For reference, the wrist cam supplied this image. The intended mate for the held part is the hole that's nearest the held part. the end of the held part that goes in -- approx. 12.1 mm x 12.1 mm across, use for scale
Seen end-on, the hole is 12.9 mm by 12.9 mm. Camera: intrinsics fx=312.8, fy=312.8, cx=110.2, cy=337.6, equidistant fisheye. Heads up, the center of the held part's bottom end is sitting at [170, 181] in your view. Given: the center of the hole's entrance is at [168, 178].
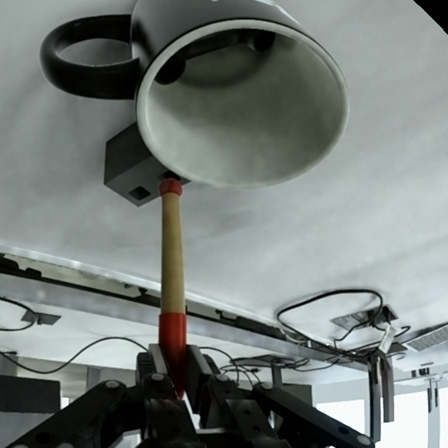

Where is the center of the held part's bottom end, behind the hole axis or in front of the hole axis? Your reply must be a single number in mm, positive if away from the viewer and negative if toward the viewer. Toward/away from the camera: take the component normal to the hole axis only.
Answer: -7.5
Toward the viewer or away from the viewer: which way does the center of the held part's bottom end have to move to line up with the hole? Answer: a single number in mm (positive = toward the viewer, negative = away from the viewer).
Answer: -7.5
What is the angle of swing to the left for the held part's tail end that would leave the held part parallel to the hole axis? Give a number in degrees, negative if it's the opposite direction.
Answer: -2
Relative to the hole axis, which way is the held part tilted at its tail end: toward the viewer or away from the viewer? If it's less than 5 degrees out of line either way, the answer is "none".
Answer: away
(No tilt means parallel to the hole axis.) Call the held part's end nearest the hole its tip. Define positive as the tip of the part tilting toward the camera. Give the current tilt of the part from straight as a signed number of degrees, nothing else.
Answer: 7
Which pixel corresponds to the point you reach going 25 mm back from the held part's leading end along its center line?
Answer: [171, 215]
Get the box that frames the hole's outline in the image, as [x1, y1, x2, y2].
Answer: [155, 169, 181, 186]
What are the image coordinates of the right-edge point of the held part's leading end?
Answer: [179, 181]
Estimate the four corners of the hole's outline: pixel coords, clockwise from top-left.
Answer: [155, 177], [170, 169], [181, 179], [166, 186]
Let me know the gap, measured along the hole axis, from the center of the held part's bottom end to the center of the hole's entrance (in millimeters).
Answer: 10.0
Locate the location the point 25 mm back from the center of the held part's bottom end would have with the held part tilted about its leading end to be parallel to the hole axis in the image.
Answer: [172, 212]
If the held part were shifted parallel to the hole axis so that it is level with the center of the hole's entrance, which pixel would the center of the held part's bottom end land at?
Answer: [168, 170]
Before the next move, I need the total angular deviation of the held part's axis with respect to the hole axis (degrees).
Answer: 8
